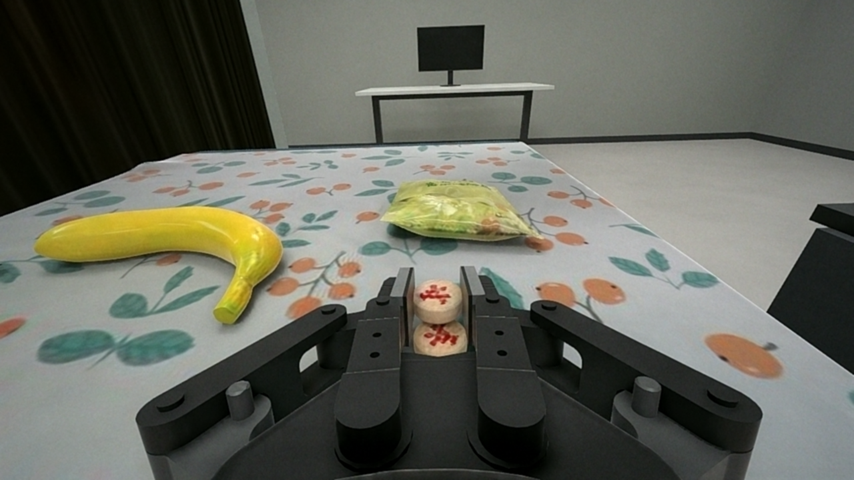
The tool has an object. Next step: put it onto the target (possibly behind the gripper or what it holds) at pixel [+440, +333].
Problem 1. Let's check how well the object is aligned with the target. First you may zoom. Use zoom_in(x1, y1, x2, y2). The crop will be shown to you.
zoom_in(360, 250, 490, 380)
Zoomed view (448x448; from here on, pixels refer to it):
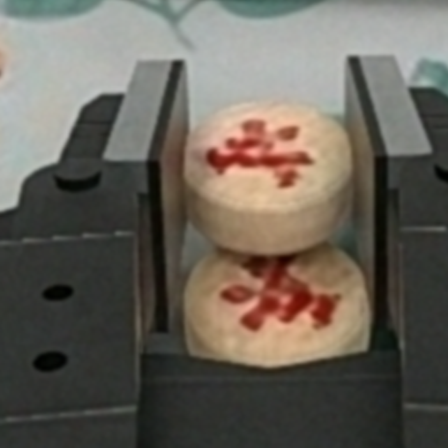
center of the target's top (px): (276, 288)
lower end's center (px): (269, 201)
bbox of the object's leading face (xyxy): [183, 149, 355, 260]
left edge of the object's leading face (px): (183, 202)
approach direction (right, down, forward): [0.03, 0.88, 0.47]
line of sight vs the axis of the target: 46°
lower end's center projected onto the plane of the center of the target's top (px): (269, 215)
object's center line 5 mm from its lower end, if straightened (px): (268, 173)
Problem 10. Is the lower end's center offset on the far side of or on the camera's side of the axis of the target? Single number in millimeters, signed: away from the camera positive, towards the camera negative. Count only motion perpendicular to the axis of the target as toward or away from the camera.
14.6
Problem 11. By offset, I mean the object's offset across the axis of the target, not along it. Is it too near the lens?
No
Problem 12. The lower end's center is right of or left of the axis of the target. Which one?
left
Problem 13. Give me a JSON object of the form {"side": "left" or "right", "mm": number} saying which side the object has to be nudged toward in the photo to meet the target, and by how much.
{"side": "right", "mm": 0.8}
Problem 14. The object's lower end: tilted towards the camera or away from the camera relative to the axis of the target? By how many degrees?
towards, 1°
